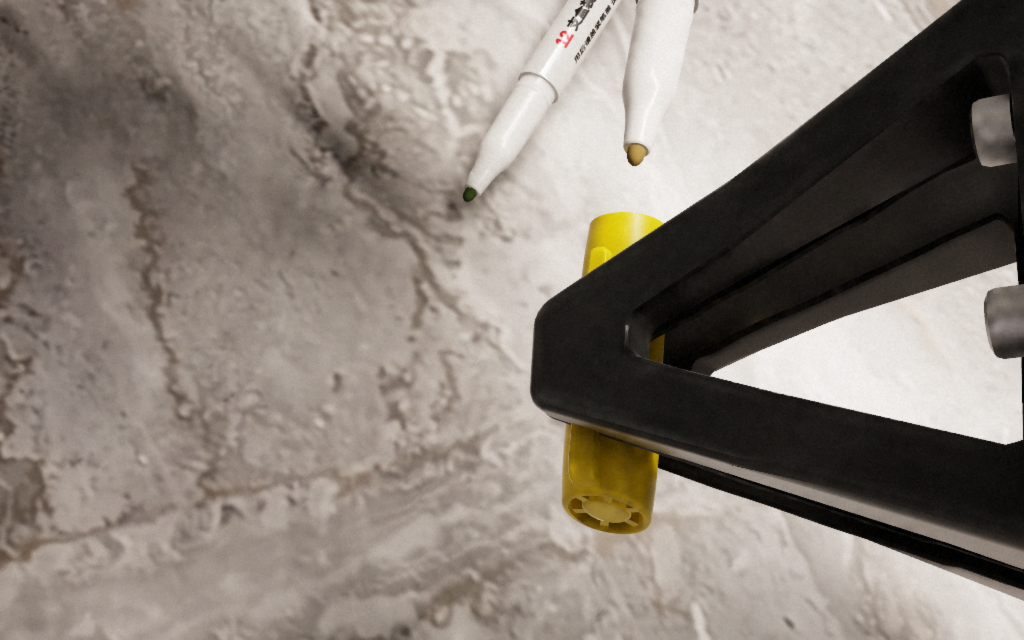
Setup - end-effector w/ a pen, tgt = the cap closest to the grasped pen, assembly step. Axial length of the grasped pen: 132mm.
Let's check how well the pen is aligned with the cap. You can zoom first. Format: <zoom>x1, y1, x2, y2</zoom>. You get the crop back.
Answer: <zoom>400, 0, 800, 400</zoom>
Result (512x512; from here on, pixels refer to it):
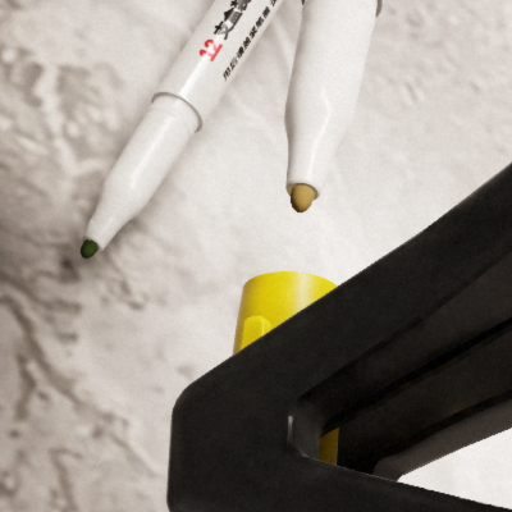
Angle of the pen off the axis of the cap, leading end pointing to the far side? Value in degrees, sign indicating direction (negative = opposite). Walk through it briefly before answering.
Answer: Leading end at [299, 211]
20 mm back along its center line: [326, 77]
If it were straight, that would be at [311, 55]
The difference has a component of 17.4 px to the far side
At about 4.65 px/mm, that's 17.4 / 4.65 = 3.7 mm
Its rear end leans asin(3.7 / 20) = 11° that way, so its leading end points to the near side
=> -11
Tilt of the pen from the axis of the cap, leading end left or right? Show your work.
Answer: Leading end at [299, 211]
20 mm back along its center line: [326, 77]
If it were straight, that would be at [311, 55]
The difference has a component of 16.9 px right
At about 8.65 px/mm, that's 16.9 / 8.65 = 2.0 mm
Its rear end leans asin(2.0 / 20) = 6° that way, so its leading end points left
=> Left
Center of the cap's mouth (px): [292, 291]
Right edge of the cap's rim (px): [336, 295]
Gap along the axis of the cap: 9.8 mm
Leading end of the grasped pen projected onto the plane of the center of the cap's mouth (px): [292, 292]
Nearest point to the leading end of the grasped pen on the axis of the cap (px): [298, 211]
